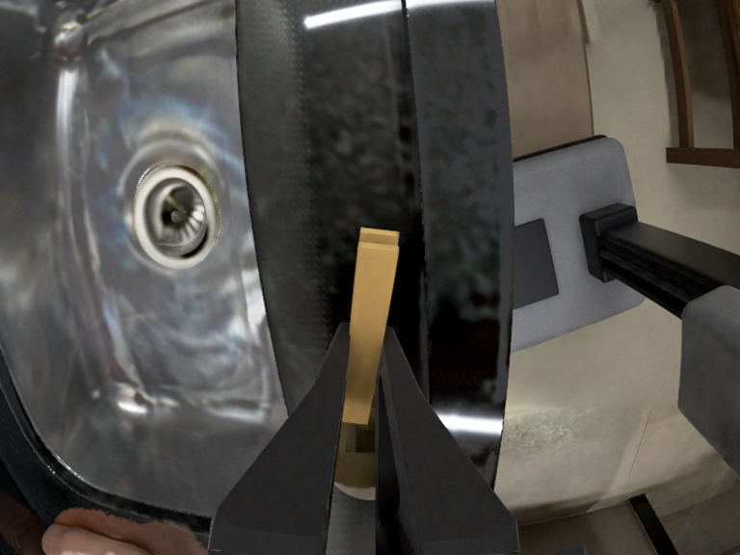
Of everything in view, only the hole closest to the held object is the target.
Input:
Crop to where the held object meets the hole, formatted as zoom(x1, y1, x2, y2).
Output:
zoom(230, 290, 420, 480)
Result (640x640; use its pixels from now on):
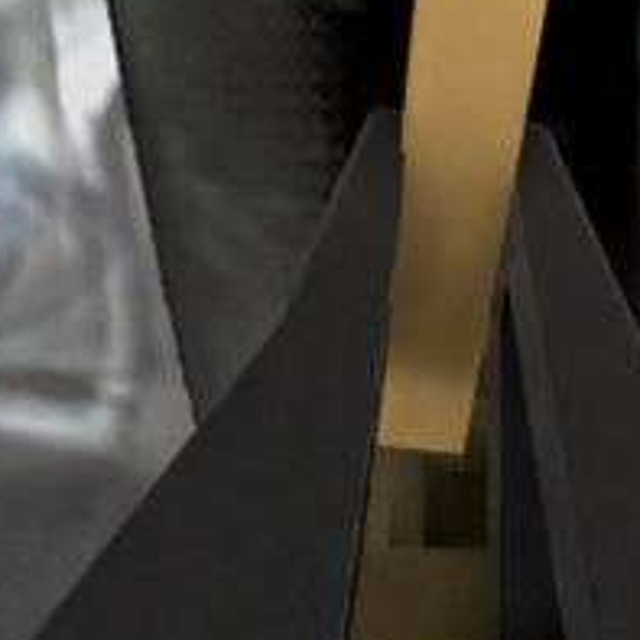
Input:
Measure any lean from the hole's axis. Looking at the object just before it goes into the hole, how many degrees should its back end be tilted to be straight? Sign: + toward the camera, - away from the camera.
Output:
+9°
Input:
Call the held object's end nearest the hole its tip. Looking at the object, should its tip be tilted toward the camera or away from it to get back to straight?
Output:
away
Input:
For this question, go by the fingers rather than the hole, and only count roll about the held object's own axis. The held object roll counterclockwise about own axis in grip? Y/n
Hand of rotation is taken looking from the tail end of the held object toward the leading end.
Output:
no
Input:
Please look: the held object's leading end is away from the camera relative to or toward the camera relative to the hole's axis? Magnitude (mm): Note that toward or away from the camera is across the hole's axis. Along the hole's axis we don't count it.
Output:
away, 4.1 mm
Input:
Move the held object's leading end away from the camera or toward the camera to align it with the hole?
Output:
toward
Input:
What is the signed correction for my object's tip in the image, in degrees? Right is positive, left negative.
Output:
14°
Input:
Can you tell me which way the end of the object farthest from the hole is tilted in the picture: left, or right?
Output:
Right
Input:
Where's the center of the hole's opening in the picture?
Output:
(454, 471)
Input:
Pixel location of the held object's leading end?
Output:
(423, 396)
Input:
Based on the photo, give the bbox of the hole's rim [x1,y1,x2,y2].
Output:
[387, 397, 519, 548]
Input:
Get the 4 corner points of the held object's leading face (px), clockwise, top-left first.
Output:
(385, 341), (470, 351), (462, 453), (373, 443)
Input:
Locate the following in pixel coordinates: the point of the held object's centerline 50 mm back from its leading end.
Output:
(465, 91)
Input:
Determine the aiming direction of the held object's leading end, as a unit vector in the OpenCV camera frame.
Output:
[-0.10, 0.80, 0.59]
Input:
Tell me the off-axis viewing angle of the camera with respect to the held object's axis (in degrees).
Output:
34 degrees
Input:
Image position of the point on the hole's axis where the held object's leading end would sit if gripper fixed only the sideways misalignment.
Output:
(438, 424)
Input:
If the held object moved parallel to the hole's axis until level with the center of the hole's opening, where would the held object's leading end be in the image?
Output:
(440, 446)
